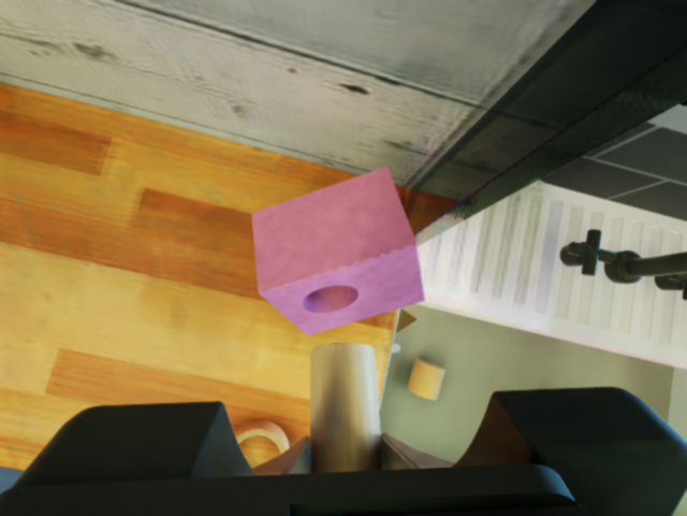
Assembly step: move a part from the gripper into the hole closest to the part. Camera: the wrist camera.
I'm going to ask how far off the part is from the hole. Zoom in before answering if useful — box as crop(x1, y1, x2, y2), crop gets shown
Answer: crop(100, 200, 410, 510)
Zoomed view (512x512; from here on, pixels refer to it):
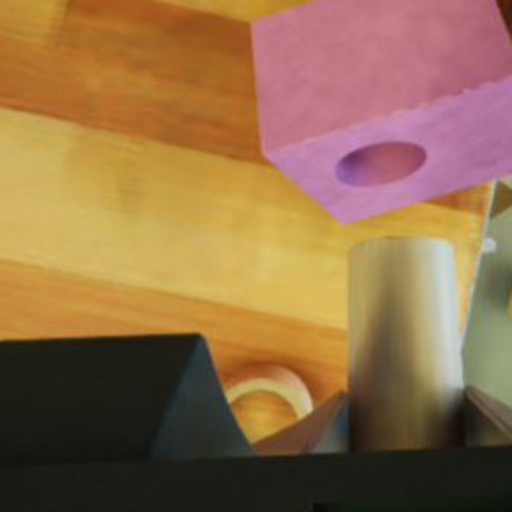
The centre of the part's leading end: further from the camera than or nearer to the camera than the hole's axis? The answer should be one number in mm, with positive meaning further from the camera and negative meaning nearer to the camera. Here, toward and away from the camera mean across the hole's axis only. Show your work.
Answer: Leading end at (400, 246), hole at (380, 165)
Gap along the axis ≈ 31.2 mm
Pushed straight in, it lands at (379, 147)
Its miss has a component of 17.1 px nearer to the camera
Scale that way ≈ 1.44 px/mm
Offset = 17.1 / 1.44 = 11.9 mm
So: -11.9
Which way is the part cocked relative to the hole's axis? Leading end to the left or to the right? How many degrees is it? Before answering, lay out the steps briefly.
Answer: Leading end at (400, 246)
30 mm back along its center line: (404, 366)
If it were straight, that would be at (424, 363)
The difference has a component of 20.4 px to the left
At about 3.99 px/mm, that's 20.4 / 3.99 = 5.1 mm
Its back end leans asin(5.1 / 30) = 10° that way, so its leading end points to the right
So: 10° right
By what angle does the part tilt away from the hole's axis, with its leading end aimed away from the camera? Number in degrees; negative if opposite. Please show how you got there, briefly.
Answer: If it were straight, the part would be seen about 72° from end-on
It's seen about 78° from end-on
Its back end leans 78 - 72 = 6° further from the camera, so its leading end points nearer to the camera
So: -6
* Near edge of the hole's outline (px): (376, 143)
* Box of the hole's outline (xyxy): [333, 141, 426, 186]
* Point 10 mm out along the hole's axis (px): (386, 193)
